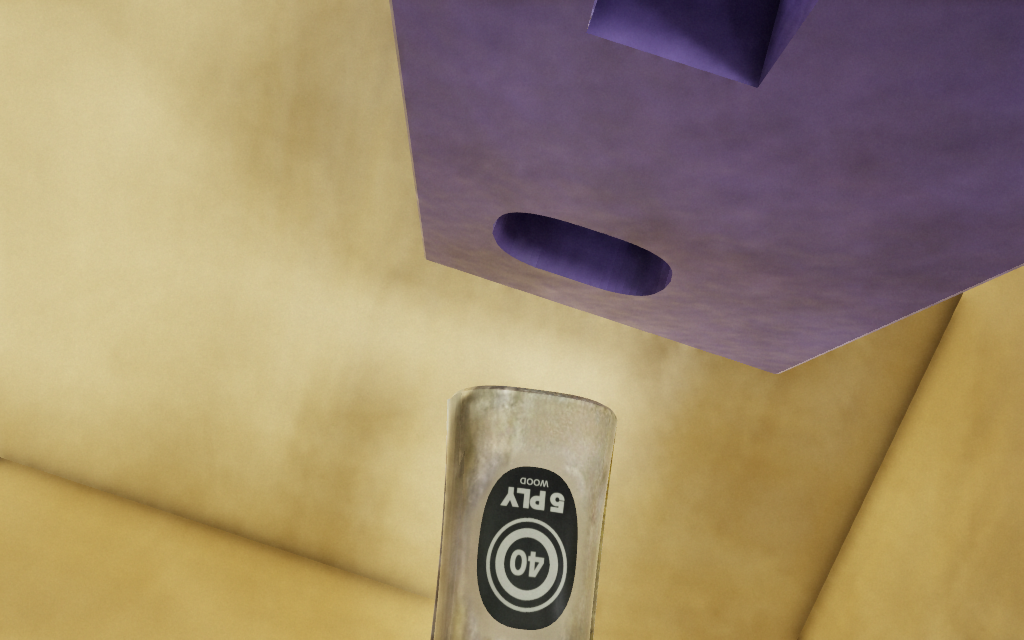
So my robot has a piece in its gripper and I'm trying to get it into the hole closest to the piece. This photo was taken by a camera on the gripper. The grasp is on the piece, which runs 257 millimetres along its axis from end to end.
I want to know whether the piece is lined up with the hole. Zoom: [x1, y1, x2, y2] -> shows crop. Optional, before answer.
[280, 100, 820, 640]
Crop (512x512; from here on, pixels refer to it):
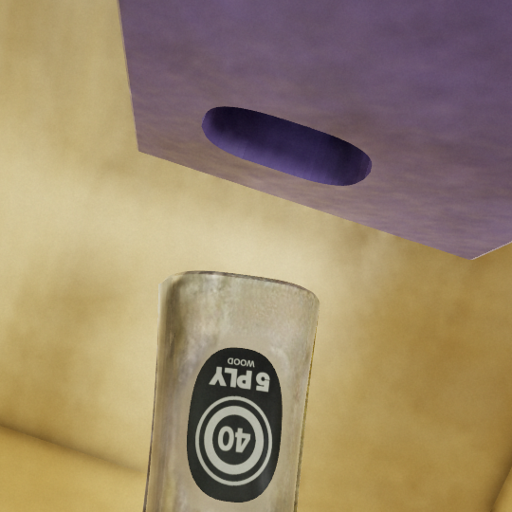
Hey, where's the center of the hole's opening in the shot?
[284, 148]
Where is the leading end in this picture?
[238, 294]
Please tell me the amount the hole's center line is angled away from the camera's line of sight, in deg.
68 degrees
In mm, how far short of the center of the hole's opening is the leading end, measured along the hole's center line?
32.3 mm
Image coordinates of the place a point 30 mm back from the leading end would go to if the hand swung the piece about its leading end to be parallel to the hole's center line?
[193, 438]
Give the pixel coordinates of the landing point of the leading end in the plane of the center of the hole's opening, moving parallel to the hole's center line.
[282, 156]
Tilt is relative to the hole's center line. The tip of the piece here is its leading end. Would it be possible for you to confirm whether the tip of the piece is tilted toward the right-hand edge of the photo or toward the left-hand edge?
It is tilted toward the left-hand edge.
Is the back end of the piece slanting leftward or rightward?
It slants rightward.
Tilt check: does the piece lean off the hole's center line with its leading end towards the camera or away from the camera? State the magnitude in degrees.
away, 15 degrees
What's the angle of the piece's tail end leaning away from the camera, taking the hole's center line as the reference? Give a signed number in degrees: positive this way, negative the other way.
-15
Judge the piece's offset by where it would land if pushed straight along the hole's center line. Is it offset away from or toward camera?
Away
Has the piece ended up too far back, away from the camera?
Yes
